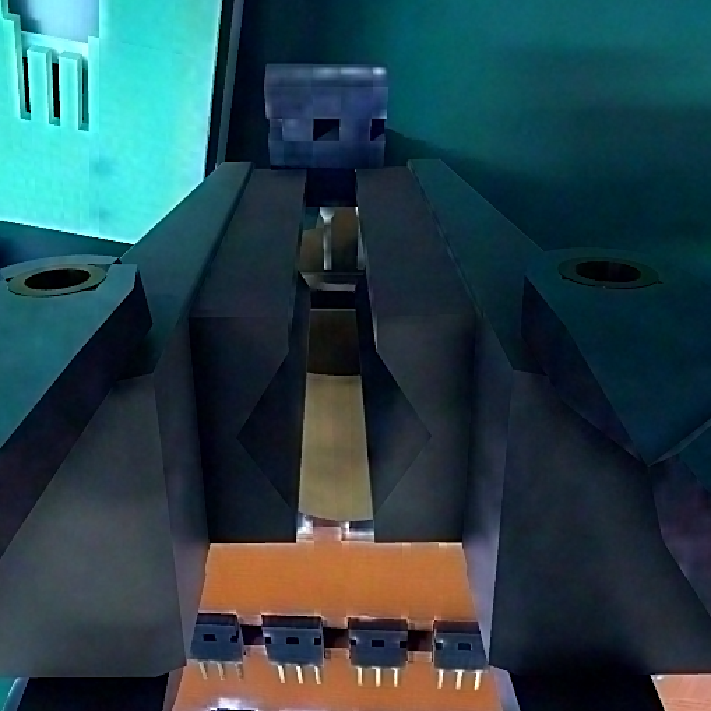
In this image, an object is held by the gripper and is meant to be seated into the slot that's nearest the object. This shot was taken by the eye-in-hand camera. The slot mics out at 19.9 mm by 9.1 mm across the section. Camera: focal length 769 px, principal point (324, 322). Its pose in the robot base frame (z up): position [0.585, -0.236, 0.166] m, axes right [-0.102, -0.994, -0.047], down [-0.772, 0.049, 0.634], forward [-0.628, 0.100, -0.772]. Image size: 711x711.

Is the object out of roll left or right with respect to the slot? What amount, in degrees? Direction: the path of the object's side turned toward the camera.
2° right
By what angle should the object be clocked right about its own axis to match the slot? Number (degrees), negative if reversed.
-2
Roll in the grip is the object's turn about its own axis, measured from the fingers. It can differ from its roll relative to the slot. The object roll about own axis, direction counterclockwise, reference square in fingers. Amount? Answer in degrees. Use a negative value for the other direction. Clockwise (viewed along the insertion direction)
-1
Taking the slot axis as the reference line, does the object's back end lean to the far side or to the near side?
near side
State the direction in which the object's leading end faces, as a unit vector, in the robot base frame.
[-0.97, 0.10, -0.21]
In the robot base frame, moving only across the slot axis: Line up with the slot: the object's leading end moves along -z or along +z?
+z
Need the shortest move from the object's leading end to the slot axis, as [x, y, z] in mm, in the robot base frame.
[-0.2, -3.1, 2.9]
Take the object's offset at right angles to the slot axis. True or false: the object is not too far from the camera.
False
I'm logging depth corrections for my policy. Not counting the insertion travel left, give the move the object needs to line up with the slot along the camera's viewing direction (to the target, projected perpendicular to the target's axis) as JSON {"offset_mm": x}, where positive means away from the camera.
{"offset_mm": -3.0}
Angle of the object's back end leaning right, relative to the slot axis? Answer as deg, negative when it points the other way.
1
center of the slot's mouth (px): (346, 291)
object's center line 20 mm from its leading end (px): (327, 174)
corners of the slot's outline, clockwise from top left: (288, 274), (406, 275), (407, 309), (283, 307)
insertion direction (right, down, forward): [0.04, 0.77, 0.63]
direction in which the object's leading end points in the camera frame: [0.01, 0.62, 0.78]
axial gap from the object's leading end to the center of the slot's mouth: 0.27 cm
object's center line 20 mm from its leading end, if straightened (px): (323, 158)
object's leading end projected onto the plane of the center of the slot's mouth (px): (328, 281)
